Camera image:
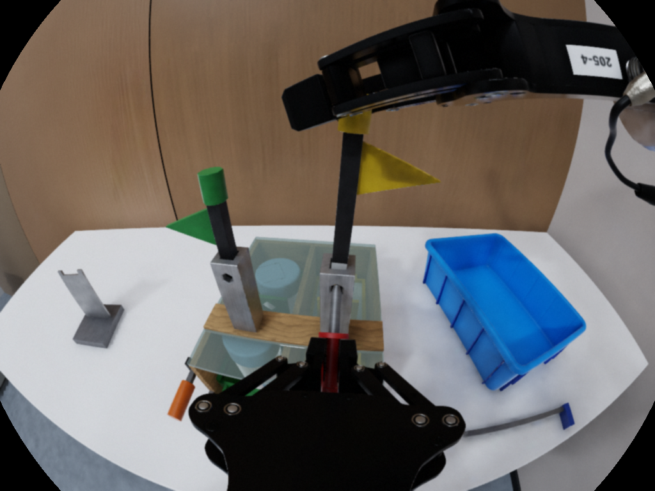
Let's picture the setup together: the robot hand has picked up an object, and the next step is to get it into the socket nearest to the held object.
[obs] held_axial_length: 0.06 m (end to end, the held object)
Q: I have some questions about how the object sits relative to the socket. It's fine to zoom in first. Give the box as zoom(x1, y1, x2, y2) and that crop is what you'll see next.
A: zoom(280, 240, 380, 340)
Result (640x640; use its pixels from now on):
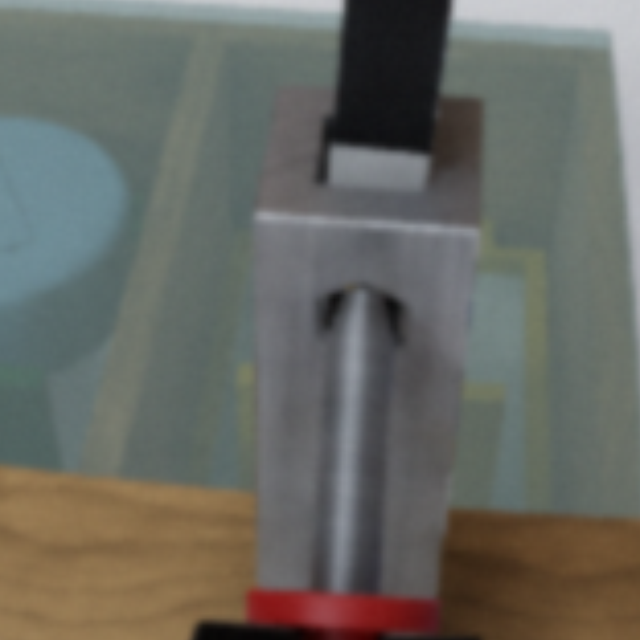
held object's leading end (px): (363, 289)
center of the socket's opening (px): (361, 320)
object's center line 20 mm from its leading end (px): (349, 514)
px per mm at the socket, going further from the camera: 7.7
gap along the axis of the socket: 2.8 mm
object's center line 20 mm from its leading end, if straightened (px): (345, 460)
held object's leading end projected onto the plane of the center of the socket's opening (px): (365, 268)
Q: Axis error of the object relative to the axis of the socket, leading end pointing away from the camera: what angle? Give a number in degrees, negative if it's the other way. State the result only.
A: -35
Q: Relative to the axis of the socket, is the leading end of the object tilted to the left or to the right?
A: left
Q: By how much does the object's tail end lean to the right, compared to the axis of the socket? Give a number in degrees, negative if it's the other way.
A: 3
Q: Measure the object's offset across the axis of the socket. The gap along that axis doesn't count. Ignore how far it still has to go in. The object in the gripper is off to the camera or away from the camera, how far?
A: To the camera, 6.6 mm.
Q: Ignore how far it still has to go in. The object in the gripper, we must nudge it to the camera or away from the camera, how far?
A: Away from the camera, 6.6 mm.
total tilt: 35 degrees
